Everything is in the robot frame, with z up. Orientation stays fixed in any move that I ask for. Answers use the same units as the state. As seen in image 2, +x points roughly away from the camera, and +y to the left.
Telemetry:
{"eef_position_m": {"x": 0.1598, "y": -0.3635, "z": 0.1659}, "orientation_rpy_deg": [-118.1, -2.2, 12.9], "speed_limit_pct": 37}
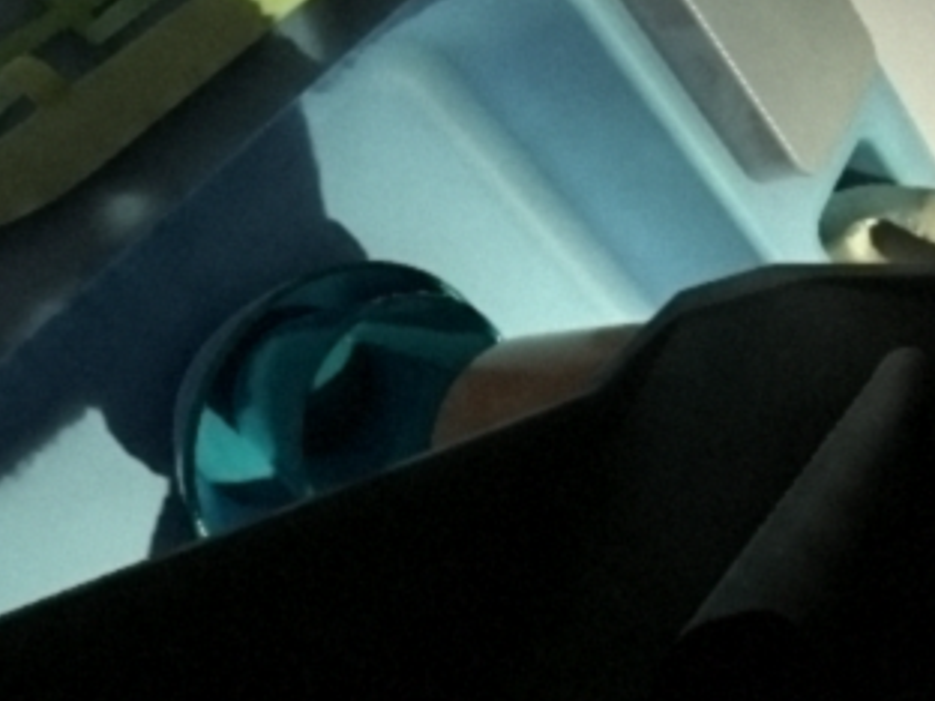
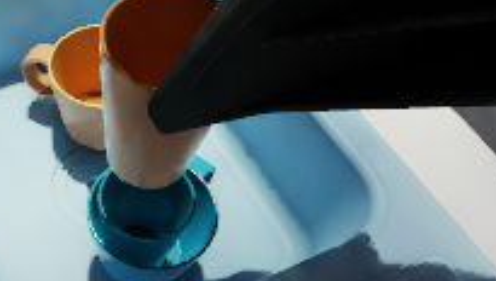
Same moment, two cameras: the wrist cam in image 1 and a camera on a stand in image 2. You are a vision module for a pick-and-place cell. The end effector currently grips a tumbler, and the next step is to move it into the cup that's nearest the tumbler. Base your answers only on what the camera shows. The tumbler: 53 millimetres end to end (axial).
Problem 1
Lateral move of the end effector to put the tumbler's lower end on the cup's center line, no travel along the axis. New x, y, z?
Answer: {"x": 0.1582, "y": -0.3667, "z": 0.1659}
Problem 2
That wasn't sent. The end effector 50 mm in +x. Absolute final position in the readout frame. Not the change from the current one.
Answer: {"x": 0.2098, "y": -0.3635, "z": 0.1659}
